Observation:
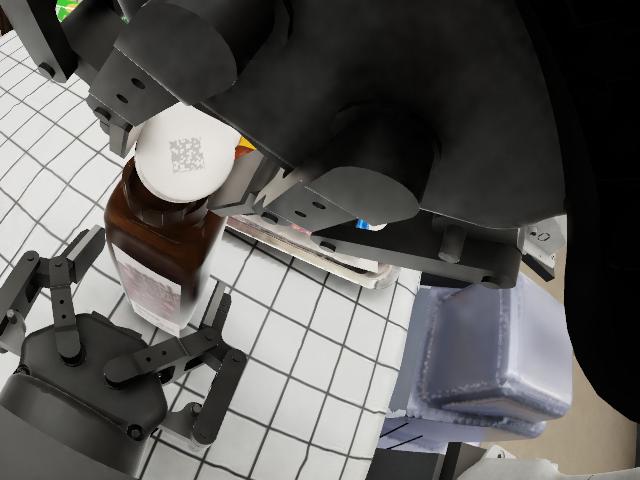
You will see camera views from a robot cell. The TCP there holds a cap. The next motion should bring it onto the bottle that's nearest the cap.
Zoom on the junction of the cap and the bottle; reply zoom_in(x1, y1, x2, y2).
zoom_in(30, 70, 240, 280)
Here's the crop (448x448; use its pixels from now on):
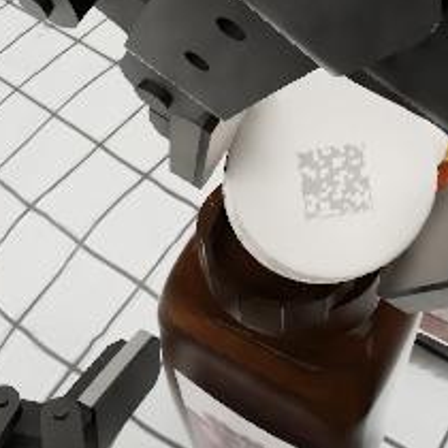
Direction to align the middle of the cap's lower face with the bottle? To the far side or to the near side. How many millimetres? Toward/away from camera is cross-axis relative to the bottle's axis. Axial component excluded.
near side, 4.7 mm
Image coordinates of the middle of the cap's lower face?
[323, 180]
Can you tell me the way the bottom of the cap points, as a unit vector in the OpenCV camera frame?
[-0.55, -0.09, 0.83]
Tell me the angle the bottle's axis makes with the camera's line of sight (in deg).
36°
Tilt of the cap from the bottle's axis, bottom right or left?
left
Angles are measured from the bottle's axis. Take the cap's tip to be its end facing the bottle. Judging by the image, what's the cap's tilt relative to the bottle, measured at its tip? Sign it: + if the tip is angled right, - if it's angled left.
-7°
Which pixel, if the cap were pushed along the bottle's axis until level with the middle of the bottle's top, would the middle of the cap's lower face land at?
[319, 219]
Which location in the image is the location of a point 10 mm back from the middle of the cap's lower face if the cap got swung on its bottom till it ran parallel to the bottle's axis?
[329, 143]
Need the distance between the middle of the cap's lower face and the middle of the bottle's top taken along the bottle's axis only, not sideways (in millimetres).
12.0 mm
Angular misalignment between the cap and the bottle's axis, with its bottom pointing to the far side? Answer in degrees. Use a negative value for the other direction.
31
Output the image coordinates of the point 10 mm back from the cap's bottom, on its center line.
[333, 171]
